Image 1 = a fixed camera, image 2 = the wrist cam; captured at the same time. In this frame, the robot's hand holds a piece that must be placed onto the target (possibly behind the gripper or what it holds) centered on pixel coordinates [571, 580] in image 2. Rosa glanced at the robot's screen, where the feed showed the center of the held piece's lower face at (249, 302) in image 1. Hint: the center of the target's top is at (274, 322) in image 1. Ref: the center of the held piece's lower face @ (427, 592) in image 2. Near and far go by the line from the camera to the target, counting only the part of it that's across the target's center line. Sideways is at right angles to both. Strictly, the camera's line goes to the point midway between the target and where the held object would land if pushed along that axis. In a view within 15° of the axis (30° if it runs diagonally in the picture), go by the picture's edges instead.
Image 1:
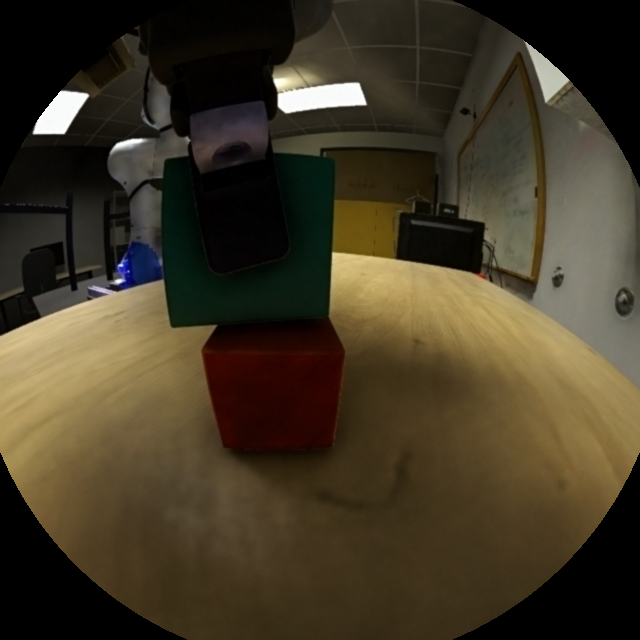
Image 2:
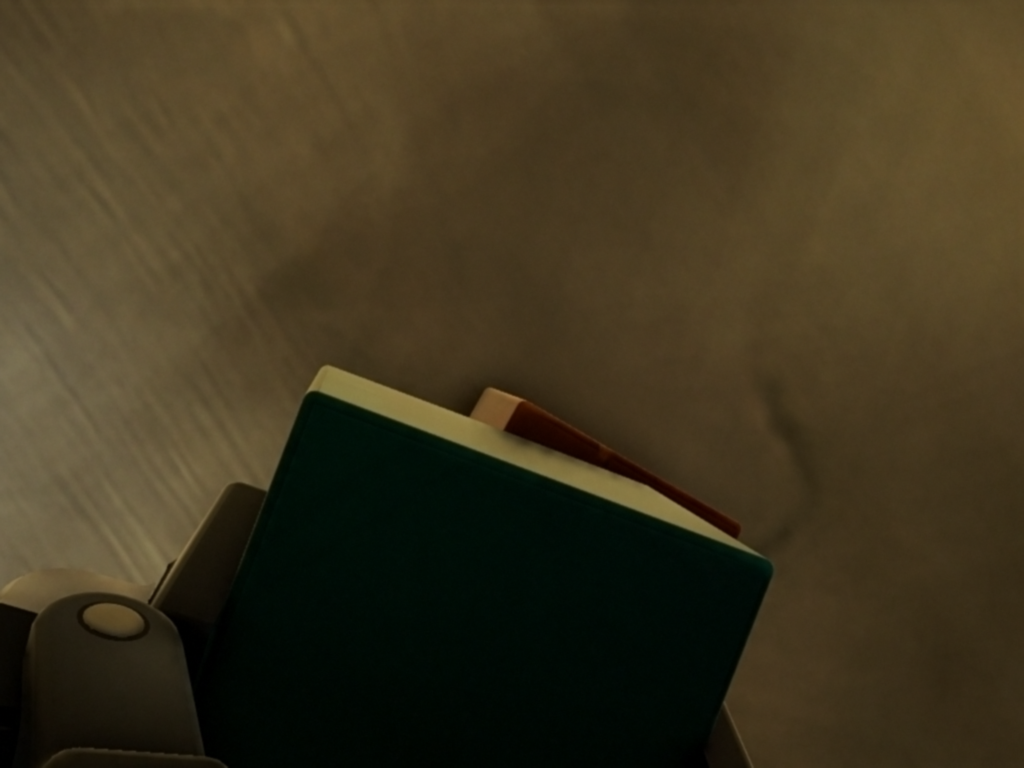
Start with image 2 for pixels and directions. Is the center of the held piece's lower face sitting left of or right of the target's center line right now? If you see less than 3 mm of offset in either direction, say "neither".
left
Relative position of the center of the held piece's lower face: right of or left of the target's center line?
left
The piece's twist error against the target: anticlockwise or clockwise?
The twist error is anticlockwise.
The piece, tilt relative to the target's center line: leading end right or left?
right
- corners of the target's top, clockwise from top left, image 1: (230, 304), (325, 305), (347, 349), (197, 349)
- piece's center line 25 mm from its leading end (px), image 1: (247, 238)
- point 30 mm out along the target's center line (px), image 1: (276, 227)
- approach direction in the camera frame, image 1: [-0.05, 0.94, 0.34]
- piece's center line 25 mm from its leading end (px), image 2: (438, 645)
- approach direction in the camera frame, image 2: [-0.15, -0.06, 0.99]
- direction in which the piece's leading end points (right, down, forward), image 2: [-0.13, -0.07, 0.99]
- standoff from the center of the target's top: 2 mm
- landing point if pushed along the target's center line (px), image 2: (426, 590)
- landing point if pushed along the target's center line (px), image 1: (249, 306)
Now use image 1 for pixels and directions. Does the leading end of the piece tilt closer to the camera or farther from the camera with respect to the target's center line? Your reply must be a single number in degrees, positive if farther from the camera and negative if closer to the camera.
-1
